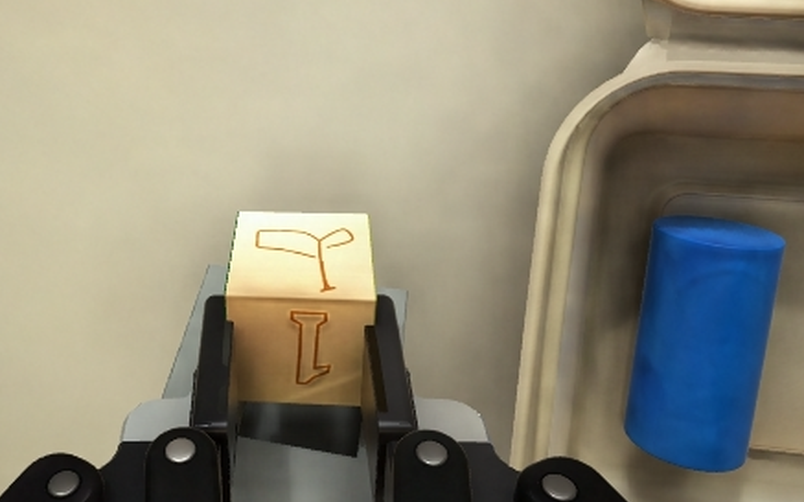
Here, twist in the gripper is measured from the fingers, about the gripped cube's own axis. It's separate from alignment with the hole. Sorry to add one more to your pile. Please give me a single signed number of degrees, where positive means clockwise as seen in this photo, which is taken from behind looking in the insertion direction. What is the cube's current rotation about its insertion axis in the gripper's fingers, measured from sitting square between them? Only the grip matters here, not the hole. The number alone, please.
3
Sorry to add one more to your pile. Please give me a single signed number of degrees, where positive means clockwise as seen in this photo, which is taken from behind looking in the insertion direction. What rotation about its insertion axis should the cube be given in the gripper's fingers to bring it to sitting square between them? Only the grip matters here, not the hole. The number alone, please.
-3
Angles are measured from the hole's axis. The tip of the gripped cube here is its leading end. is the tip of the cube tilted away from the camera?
no
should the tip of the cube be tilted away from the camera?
yes
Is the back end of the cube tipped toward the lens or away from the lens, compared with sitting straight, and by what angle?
Away from the lens, 9°
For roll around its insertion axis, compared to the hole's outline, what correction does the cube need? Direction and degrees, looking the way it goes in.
Clockwise 8°
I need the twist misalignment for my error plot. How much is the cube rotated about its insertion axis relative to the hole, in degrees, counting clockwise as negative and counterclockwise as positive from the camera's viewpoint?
8°
